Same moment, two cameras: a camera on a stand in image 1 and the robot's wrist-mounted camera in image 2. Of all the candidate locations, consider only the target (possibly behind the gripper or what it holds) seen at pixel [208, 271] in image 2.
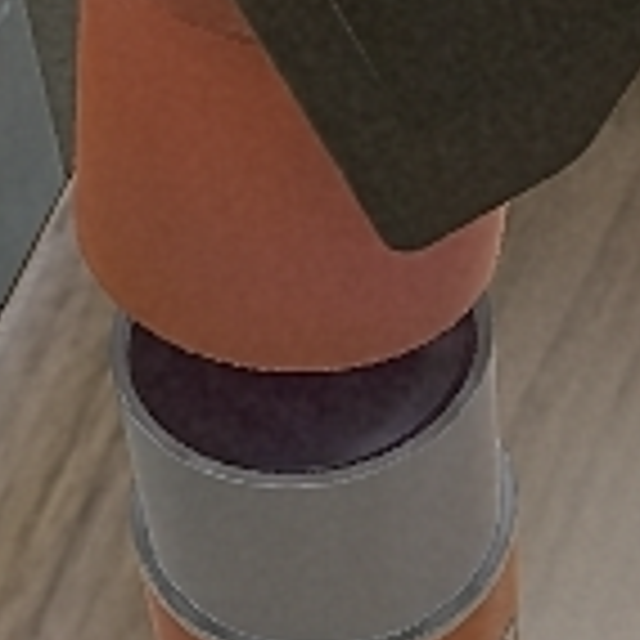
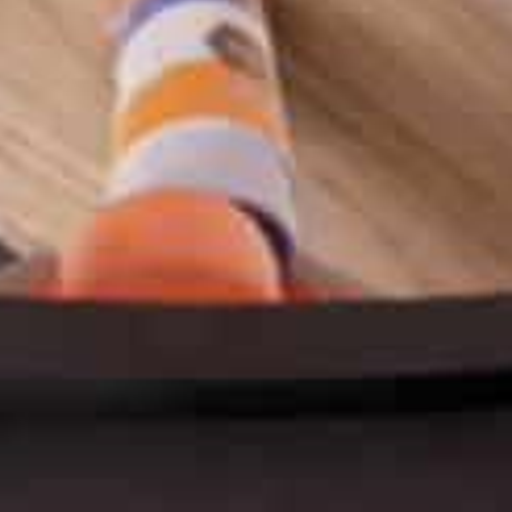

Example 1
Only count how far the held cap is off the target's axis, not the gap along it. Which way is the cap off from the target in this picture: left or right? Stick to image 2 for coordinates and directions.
left
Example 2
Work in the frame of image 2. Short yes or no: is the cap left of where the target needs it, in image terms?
Yes
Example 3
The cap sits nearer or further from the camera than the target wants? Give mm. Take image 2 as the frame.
Nearer, 1.8 mm.
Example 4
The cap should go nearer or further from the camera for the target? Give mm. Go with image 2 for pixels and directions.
Further, 1.8 mm.
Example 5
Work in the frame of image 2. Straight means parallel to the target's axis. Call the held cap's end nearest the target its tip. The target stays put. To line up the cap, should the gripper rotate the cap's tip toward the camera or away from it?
Rotate the tip 10° toward the camera.
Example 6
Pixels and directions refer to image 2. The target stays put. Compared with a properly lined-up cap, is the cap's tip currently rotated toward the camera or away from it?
The tip is rotated 10° away from the camera.
